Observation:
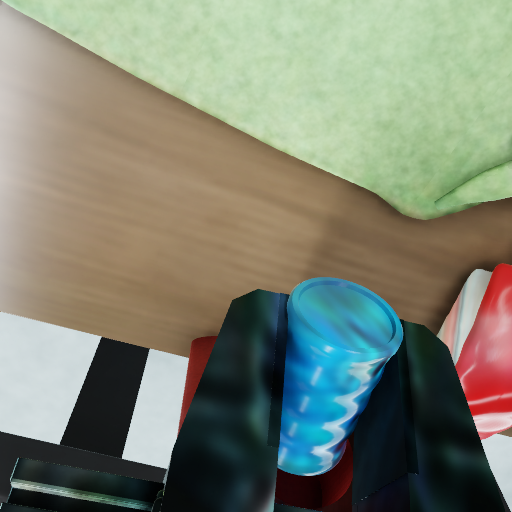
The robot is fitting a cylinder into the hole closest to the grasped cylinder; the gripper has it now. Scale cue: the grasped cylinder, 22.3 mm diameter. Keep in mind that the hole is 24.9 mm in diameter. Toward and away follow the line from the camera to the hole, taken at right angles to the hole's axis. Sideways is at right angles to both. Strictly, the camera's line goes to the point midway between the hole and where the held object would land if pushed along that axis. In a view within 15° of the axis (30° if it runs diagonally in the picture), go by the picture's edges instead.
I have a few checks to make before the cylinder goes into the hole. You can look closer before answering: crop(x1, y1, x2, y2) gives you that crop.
crop(180, 242, 450, 512)
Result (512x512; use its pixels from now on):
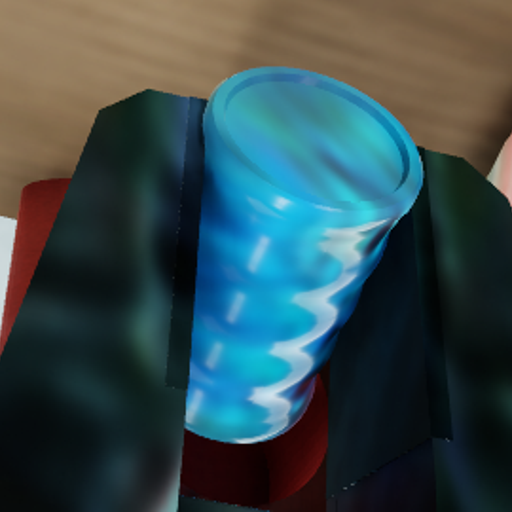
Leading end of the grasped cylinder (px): (218, 361)
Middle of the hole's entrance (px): (231, 397)
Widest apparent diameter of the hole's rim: 220 px
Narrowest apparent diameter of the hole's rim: 182 px
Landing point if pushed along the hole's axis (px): (206, 378)
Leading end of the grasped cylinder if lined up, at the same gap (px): (243, 380)
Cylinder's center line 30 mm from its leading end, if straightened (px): (313, 216)
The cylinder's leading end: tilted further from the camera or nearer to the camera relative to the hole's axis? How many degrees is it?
Nearer, 9 deg
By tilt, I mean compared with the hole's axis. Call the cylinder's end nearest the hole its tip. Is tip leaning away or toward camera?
toward
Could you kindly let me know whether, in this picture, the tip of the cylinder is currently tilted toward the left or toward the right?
The tip is tilted toward the right.
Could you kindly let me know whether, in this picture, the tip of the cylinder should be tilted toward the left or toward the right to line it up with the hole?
The tip should be tilted toward the left.
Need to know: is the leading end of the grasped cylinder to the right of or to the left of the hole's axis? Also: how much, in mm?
Left, 3.5 mm
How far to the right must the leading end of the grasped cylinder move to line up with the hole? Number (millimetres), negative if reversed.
3.5
